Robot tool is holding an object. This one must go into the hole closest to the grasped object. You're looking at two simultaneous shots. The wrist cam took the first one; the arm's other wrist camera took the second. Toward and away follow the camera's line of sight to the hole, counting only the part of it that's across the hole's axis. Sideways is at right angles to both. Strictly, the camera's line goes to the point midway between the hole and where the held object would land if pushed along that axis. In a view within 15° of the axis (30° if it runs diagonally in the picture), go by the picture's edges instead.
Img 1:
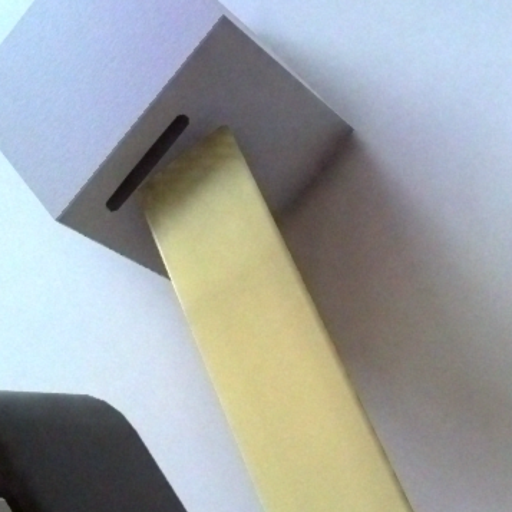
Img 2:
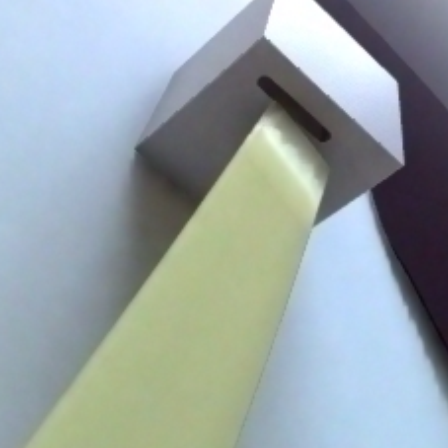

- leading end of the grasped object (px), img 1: (182, 161)
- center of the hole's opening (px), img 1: (147, 163)
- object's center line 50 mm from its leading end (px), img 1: (254, 325)
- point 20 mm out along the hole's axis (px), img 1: (192, 215)
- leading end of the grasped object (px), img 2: (300, 137)
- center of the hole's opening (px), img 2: (294, 109)
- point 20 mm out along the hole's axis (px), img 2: (287, 150)
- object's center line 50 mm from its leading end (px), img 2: (261, 219)
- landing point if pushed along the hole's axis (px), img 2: (302, 128)
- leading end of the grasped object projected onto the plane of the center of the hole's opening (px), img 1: (171, 148)
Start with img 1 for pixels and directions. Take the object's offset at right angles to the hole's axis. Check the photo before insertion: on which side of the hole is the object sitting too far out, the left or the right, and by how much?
The right, 6 mm
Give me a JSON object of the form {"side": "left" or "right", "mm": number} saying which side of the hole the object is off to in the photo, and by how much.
{"side": "right", "mm": 6}
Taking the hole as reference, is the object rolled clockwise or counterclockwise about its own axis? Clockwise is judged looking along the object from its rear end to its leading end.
clockwise
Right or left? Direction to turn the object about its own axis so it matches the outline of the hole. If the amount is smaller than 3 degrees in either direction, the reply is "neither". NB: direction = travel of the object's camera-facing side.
left
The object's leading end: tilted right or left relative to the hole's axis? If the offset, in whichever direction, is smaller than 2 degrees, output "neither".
right
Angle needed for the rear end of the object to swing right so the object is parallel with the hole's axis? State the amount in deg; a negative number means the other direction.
13
